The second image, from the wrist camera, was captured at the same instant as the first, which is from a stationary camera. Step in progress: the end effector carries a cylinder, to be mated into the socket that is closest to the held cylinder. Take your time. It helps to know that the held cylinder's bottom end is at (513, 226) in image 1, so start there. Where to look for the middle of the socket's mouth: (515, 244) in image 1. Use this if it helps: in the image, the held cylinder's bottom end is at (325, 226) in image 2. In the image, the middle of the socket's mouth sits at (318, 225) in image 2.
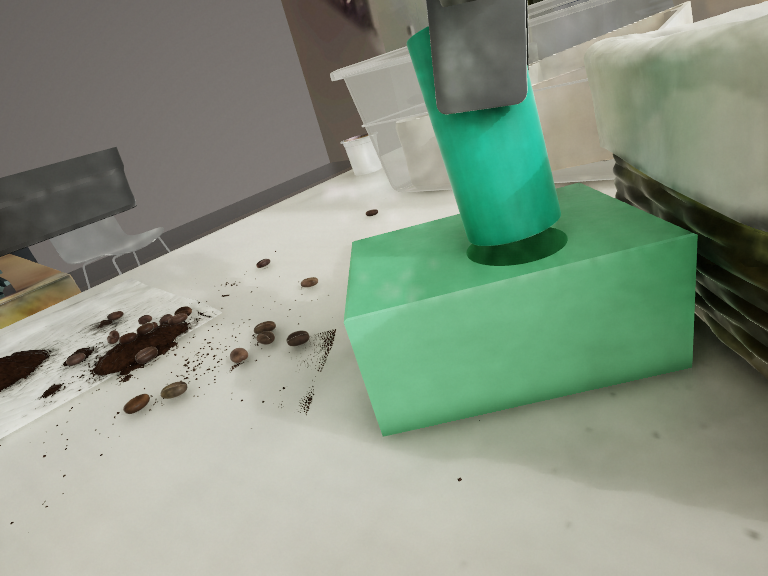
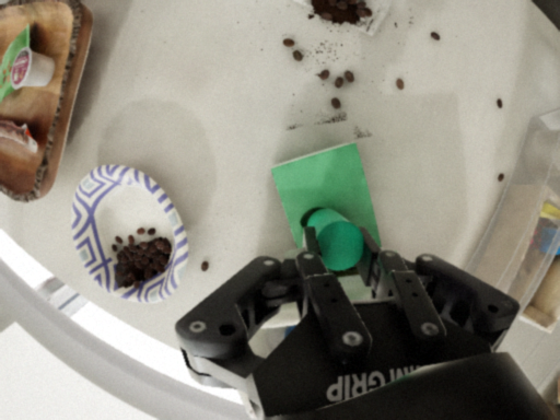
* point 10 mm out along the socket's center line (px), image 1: (510, 213)
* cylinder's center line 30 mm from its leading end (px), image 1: (487, 131)
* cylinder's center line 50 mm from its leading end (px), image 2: (337, 242)
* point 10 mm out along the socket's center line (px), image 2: (319, 229)
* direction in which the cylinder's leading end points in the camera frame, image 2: [0.03, -0.12, 0.99]
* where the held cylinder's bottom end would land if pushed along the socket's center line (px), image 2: (324, 225)
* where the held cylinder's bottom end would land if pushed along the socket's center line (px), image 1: (514, 238)

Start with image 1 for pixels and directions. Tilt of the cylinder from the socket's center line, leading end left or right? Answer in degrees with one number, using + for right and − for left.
+6.6

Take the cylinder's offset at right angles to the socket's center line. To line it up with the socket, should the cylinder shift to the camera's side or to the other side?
the camera's side

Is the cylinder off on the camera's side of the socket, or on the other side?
the other side

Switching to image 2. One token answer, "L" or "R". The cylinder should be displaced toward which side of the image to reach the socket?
L

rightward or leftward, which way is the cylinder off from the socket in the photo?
rightward
